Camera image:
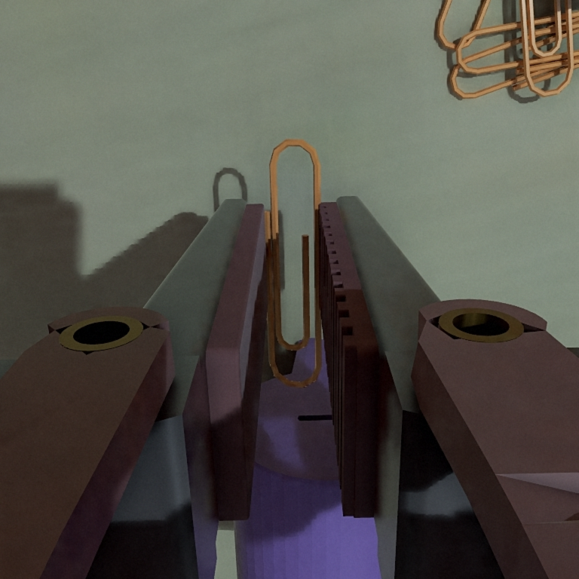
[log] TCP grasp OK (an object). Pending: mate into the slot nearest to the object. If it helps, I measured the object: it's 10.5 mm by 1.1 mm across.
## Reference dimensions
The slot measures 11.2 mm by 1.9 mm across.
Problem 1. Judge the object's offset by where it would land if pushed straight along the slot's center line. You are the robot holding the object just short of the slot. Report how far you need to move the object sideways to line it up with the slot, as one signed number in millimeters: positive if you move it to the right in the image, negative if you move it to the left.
+6 mm
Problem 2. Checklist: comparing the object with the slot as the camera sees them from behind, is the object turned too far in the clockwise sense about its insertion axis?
Yes
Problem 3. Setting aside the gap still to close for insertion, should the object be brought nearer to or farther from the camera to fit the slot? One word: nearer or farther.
farther
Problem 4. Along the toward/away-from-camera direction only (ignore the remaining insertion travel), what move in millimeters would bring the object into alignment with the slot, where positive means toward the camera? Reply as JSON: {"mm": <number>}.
{"mm": -2}
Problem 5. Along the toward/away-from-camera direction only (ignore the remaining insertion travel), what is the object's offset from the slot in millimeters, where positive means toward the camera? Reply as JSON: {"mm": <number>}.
{"mm": 2}
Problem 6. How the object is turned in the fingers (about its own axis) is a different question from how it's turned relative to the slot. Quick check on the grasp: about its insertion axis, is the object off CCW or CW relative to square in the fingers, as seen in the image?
CW
